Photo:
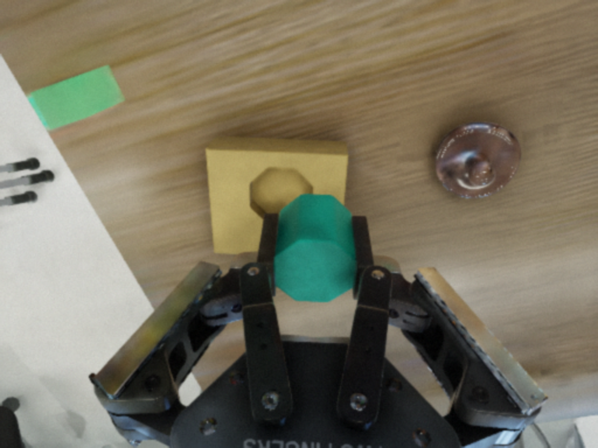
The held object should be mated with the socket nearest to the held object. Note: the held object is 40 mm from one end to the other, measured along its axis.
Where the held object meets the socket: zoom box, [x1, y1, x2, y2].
[200, 130, 400, 330]
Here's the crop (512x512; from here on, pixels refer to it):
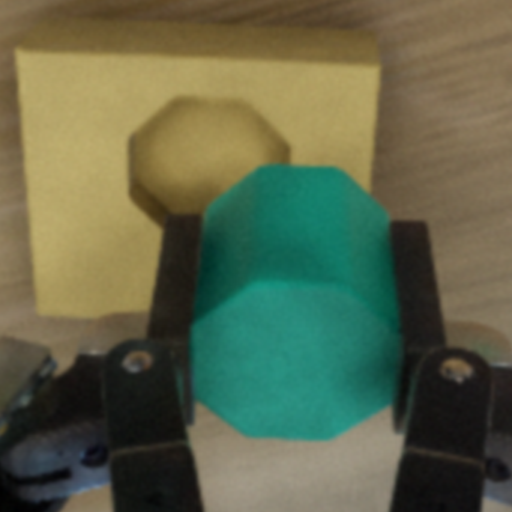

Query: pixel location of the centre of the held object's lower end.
[295, 240]

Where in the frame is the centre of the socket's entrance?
[208, 172]

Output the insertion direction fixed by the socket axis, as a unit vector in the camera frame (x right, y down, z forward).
[0.05, -0.46, 0.89]

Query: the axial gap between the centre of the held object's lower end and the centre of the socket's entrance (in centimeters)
3.38 cm

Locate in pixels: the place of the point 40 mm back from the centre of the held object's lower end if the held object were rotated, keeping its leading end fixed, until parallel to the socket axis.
[290, 345]

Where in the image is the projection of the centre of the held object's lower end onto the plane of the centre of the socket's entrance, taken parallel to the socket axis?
[298, 176]

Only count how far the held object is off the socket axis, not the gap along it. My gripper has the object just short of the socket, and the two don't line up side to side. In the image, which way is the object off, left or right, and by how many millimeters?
Right, 21.3 mm

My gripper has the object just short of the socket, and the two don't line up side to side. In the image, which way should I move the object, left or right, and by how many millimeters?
Left, 21.3 mm

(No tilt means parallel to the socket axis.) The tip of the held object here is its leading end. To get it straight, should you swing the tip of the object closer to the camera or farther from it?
farther

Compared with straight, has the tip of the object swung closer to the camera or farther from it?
closer

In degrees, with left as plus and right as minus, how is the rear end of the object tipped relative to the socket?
-1.6°
